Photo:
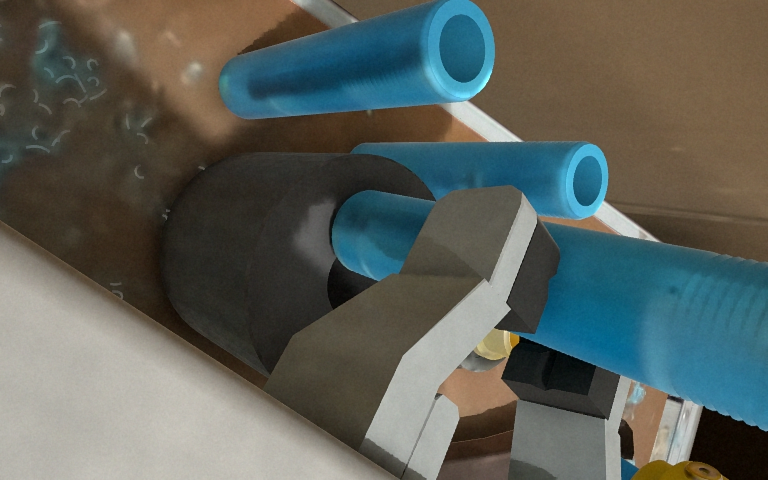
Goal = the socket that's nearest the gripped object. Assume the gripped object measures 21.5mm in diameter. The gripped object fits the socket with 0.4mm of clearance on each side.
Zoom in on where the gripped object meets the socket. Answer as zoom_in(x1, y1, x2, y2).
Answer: zoom_in(290, 30, 680, 420)
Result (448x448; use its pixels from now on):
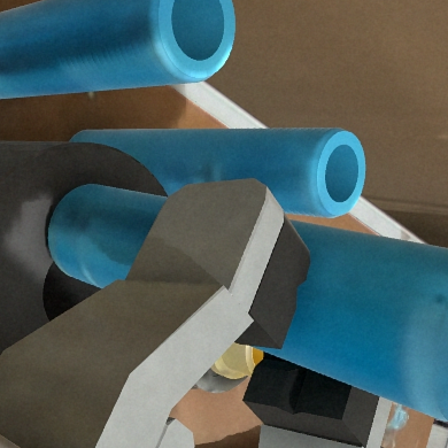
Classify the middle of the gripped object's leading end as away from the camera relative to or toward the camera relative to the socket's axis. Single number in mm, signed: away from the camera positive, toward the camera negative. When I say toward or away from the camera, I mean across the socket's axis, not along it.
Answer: -5
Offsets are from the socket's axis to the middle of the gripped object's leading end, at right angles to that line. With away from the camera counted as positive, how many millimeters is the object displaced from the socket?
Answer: -5 mm
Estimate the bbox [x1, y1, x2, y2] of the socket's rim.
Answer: [42, 241, 120, 336]
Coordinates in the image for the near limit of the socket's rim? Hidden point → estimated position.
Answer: [44, 280]
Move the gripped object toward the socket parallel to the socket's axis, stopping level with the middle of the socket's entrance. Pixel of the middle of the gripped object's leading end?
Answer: [80, 230]
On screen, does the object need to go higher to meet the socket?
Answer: No
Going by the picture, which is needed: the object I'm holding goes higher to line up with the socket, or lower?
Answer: lower
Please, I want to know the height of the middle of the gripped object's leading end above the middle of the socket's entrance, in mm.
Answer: 3 mm
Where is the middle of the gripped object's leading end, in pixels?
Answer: [88, 231]
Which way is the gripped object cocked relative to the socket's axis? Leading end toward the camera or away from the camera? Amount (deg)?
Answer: away, 1°
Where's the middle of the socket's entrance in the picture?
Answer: [83, 289]
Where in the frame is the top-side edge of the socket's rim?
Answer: [95, 241]
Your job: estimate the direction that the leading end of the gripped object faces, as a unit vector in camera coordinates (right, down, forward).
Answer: [-0.59, -0.17, 0.79]
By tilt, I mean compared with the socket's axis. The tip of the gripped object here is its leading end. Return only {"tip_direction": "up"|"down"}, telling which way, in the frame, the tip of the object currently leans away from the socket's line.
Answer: {"tip_direction": "up"}
